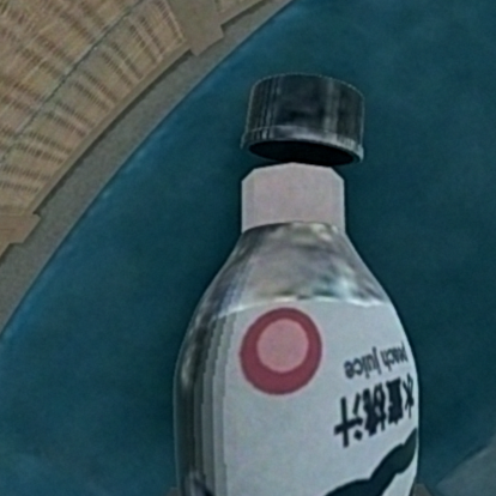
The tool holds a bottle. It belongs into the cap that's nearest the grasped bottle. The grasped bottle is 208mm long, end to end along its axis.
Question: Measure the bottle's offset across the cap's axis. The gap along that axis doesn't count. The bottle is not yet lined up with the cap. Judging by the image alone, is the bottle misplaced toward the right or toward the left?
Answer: Toward the left
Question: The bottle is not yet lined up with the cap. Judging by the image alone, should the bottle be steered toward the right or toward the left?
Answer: Toward the right
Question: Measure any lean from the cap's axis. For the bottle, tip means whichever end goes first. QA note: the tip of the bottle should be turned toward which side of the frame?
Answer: Right
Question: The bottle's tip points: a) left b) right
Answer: a
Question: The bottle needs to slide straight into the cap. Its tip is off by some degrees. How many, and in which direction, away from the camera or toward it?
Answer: 8 degrees, away from the camera.
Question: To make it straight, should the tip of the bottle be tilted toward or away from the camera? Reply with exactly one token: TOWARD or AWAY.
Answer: TOWARD
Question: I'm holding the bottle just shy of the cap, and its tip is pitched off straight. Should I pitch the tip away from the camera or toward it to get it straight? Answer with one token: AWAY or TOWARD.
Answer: TOWARD
